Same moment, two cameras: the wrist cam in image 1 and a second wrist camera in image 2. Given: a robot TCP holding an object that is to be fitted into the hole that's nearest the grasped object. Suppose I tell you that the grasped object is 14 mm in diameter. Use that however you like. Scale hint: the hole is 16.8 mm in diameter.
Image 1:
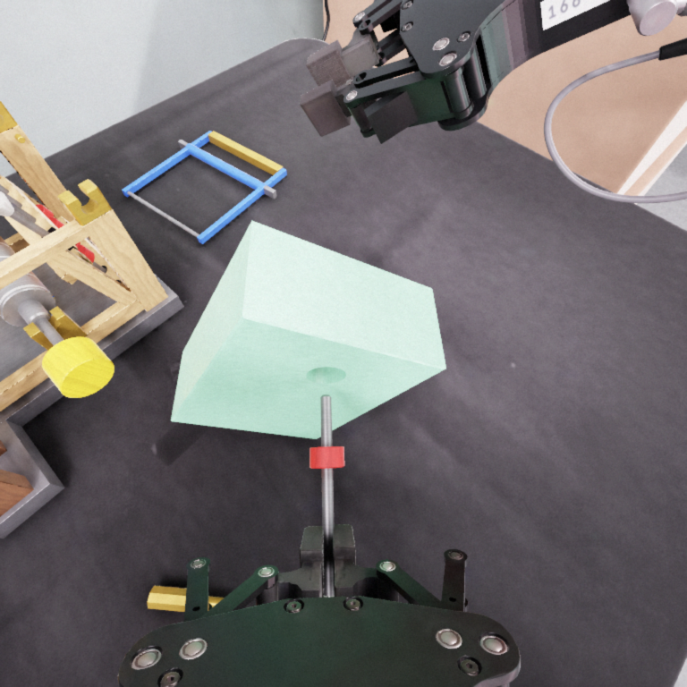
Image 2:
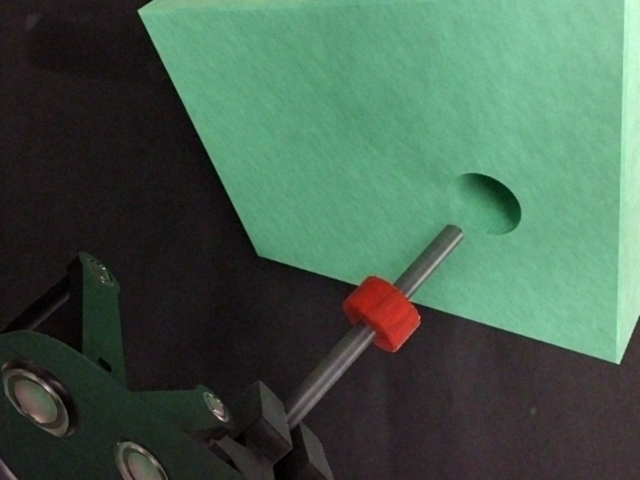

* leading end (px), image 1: (325, 395)
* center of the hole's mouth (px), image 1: (326, 375)
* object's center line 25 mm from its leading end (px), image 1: (327, 457)
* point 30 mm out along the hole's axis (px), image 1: (327, 446)
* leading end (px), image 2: (457, 229)
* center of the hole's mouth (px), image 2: (483, 204)
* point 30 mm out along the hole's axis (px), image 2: (415, 303)
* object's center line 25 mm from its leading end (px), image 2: (380, 313)
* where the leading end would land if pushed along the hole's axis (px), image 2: (472, 207)
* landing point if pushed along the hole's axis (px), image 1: (325, 378)

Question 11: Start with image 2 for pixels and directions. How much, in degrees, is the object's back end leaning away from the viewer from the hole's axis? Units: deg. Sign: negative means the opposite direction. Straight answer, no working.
13

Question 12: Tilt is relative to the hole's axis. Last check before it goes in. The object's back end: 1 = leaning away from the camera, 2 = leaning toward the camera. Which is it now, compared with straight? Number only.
1

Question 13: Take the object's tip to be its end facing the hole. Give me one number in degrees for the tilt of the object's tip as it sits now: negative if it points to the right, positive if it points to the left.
-7°

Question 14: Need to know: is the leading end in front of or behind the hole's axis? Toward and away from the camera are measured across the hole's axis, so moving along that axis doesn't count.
behind

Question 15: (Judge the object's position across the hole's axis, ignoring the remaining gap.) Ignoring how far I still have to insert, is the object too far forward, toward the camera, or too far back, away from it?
It's too far back.

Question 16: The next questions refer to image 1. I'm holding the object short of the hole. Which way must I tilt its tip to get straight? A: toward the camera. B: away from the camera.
B

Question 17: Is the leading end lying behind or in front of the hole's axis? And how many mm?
2.7 mm behind

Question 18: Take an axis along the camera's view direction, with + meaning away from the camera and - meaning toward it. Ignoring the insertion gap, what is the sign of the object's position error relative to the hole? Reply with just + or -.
+

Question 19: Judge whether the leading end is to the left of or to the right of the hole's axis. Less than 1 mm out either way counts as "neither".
neither
